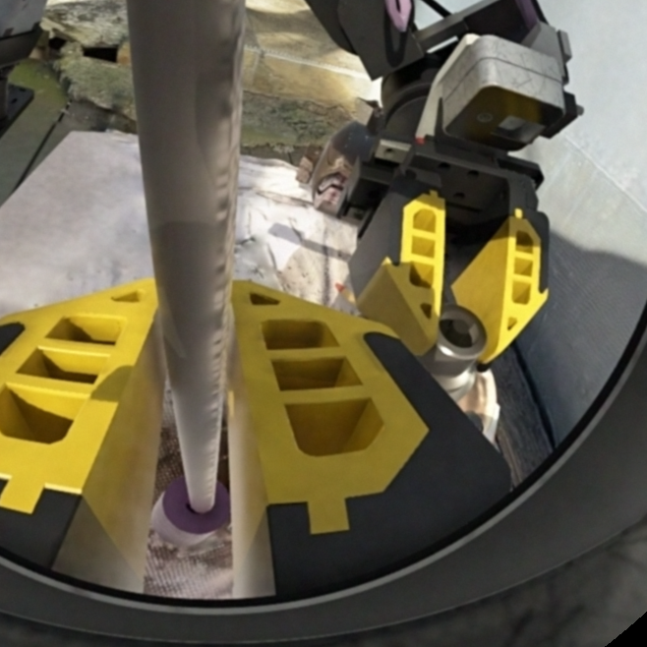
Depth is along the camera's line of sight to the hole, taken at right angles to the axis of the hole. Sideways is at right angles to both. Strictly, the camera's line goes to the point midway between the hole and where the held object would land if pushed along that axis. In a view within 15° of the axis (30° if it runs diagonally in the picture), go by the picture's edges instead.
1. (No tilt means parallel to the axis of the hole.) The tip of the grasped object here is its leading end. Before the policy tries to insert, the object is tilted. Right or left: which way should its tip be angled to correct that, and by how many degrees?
Left, 6.1 degrees
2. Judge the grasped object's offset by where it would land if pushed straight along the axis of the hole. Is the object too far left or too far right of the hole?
right
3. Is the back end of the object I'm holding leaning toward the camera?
Yes.
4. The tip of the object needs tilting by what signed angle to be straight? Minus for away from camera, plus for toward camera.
+12.3°
